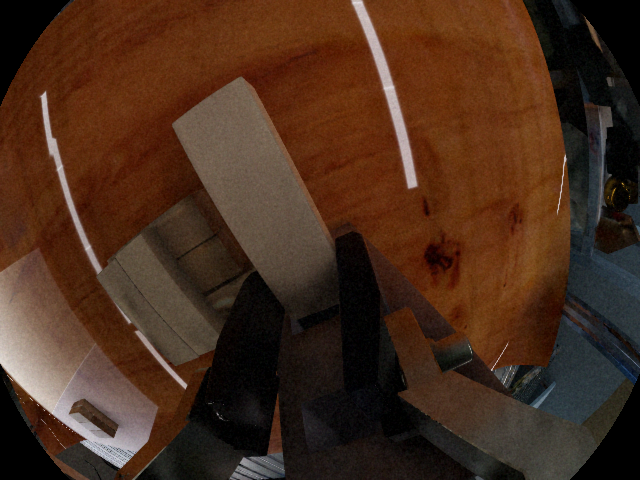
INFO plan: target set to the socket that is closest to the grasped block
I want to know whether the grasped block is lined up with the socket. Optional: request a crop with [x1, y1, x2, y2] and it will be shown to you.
[100, 10, 460, 370]
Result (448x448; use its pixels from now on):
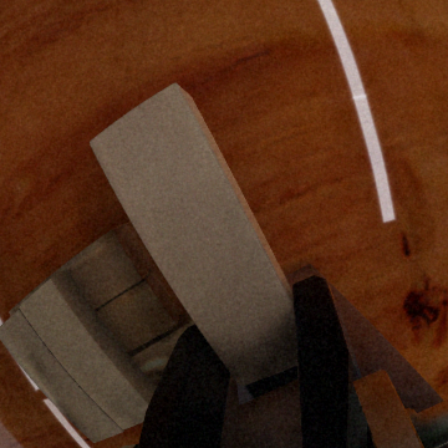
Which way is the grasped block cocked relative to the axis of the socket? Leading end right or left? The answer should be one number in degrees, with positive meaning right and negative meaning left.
+1
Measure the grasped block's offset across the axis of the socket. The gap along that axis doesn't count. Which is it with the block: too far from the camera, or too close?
Too close to the camera, 2.7 mm.
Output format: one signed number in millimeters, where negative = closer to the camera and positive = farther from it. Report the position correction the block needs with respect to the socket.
2.7
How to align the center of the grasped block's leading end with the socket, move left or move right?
left
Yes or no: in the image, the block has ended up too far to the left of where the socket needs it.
No
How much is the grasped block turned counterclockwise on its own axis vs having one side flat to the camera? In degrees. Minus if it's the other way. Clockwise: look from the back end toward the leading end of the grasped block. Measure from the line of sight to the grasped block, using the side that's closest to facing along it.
-16
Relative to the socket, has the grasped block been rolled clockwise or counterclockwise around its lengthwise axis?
clockwise
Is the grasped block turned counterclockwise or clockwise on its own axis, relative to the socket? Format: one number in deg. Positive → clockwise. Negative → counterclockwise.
+8
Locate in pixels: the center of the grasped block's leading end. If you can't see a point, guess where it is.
(277, 357)
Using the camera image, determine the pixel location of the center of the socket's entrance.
(273, 372)
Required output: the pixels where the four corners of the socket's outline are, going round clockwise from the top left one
(235, 373), (303, 341), (317, 368), (239, 405)
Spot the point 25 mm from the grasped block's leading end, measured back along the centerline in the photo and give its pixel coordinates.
(236, 288)
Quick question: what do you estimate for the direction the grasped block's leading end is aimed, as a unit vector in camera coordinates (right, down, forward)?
[0.43, 0.82, 0.38]
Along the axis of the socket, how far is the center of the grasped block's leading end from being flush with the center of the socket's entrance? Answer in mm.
5.7 mm
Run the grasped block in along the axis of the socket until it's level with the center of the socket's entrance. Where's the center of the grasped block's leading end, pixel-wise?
(285, 370)
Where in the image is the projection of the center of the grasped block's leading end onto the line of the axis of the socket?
(265, 359)
